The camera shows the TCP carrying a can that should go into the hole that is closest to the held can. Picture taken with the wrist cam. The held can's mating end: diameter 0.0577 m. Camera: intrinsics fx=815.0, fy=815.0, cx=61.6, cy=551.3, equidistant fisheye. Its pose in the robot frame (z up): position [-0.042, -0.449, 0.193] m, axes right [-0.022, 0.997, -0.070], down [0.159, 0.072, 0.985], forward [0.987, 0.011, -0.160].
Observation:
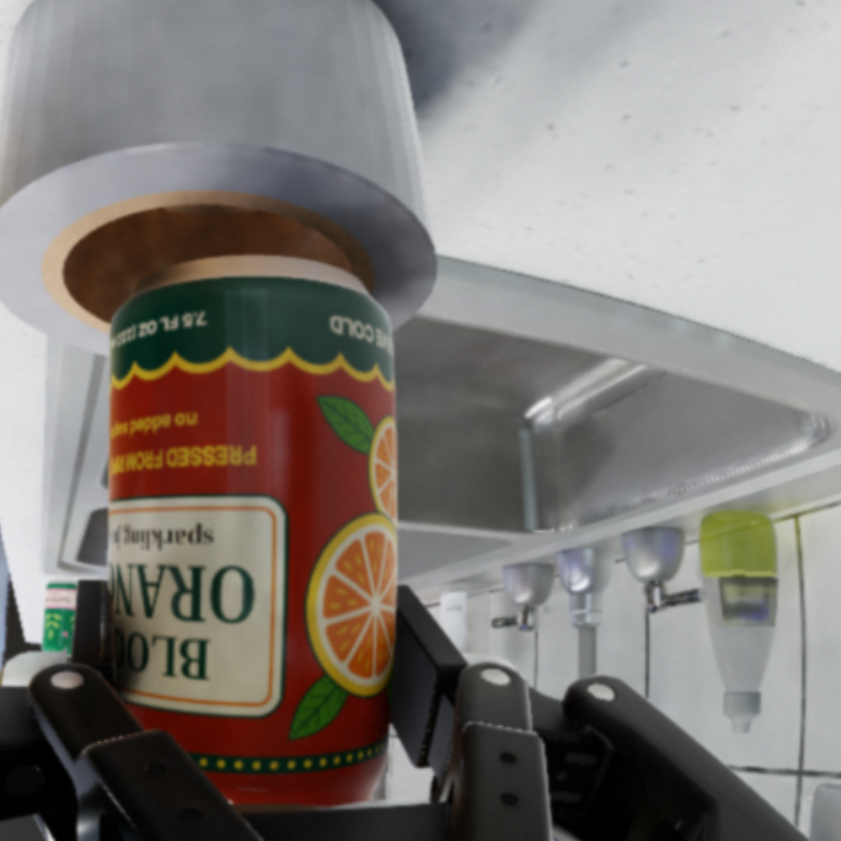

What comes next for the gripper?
Tilt the can's back end 10 degrees closer to the camera, pivoting on its leading end. Move the can 8.8 mm left and 6.4 mm farther from the camera. Then push it straight in.
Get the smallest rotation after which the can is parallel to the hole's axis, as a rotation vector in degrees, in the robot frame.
[3, -9, 0]
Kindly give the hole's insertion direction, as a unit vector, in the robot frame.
[0.00, 0.00, -1.00]
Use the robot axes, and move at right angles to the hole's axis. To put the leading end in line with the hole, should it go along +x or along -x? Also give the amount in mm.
8.1 mm +x
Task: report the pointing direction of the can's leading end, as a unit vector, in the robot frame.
[-0.16, -0.06, -0.99]
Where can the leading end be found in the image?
[249, 294]
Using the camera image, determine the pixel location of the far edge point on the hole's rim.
[210, 343]
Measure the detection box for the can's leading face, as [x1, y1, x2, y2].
[131, 251, 367, 326]
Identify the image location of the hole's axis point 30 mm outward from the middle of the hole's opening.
[206, 414]
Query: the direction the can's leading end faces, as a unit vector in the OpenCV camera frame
[0.02, -1.00, 0.00]
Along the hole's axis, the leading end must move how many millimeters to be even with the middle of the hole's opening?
5.5 mm
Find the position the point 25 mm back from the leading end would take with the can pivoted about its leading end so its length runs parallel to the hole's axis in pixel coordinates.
[250, 406]
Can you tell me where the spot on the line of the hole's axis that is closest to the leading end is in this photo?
[207, 307]
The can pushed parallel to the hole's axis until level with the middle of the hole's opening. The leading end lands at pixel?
[249, 271]
